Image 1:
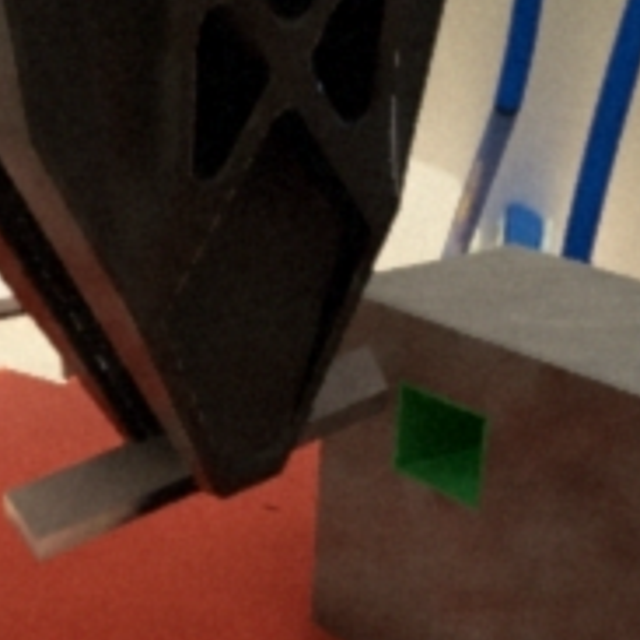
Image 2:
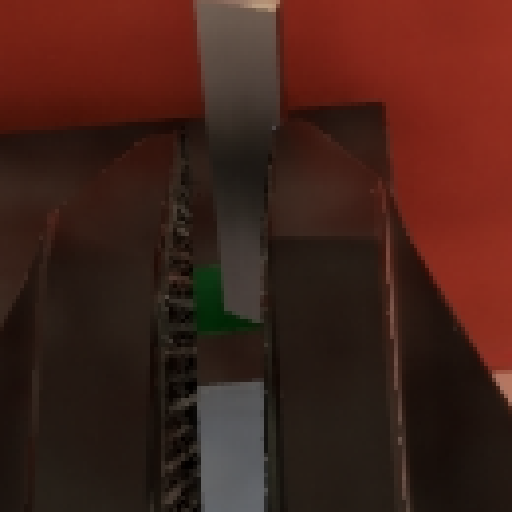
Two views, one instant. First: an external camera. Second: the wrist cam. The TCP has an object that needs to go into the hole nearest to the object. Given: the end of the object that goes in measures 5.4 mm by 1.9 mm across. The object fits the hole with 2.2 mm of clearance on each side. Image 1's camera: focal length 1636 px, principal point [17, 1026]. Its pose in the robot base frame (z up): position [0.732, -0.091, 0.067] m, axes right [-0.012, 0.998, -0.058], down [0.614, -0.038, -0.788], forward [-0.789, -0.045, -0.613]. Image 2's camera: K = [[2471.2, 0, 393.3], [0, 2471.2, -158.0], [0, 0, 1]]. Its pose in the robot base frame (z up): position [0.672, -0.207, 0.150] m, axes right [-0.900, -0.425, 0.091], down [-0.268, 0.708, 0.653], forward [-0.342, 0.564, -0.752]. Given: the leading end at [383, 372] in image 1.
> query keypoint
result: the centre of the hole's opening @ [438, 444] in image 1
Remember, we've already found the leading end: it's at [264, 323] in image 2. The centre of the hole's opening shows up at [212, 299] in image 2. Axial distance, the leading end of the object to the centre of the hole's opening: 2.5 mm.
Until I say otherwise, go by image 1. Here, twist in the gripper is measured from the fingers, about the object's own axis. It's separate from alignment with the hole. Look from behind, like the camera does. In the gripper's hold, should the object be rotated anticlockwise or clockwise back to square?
It should be rotated anticlockwise by 15 degrees.
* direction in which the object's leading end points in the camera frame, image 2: [0.02, 0.85, 0.52]

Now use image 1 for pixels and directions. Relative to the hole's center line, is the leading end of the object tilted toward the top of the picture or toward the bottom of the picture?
up

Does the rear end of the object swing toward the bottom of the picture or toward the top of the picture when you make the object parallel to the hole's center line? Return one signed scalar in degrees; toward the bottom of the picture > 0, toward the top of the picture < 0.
-8
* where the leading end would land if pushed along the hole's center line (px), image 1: [411, 365]
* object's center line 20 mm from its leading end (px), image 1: [152, 468]
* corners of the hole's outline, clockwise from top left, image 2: [150, 274], [271, 263], [275, 325], [151, 336]

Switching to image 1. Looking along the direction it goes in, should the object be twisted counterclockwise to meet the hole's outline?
Yes.

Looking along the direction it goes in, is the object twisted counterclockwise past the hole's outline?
No.
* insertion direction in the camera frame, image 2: [0.02, 0.75, 0.66]

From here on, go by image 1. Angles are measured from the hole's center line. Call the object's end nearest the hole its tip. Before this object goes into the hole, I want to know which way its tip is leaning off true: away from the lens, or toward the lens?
Toward the lens

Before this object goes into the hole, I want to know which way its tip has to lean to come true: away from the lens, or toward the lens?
Away from the lens
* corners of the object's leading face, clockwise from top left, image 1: [367, 345], [403, 376], [400, 399], [365, 367]
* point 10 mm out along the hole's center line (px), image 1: [326, 471]
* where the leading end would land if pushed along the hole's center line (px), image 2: [266, 342]

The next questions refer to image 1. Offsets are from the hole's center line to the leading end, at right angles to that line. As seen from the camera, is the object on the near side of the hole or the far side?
far

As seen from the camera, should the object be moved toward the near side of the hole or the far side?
near
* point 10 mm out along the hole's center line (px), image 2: [203, 217]

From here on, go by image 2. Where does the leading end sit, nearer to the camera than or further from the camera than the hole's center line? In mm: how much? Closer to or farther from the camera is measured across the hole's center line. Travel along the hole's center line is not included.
nearer, 4.8 mm

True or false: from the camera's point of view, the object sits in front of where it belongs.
True
